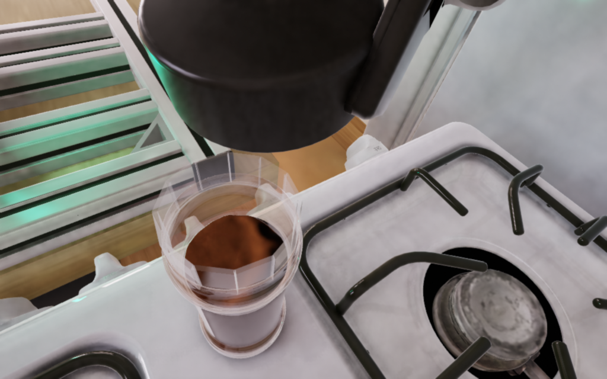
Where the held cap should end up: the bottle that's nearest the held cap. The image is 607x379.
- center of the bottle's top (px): (230, 204)
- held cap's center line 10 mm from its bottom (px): (266, 36)

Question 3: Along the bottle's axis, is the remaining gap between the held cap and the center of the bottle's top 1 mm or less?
no
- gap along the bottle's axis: 33.8 mm
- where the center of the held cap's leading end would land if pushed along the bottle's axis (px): (267, 162)

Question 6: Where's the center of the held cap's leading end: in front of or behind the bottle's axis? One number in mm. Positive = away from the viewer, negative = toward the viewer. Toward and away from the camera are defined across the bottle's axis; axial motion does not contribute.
16.9

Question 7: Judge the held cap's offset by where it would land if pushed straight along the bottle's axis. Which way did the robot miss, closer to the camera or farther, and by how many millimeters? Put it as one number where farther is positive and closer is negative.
+16.9 mm

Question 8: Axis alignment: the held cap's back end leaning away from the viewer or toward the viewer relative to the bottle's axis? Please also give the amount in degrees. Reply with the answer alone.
8° toward

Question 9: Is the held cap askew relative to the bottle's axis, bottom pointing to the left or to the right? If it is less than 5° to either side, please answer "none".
right

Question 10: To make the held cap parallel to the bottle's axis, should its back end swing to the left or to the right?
right
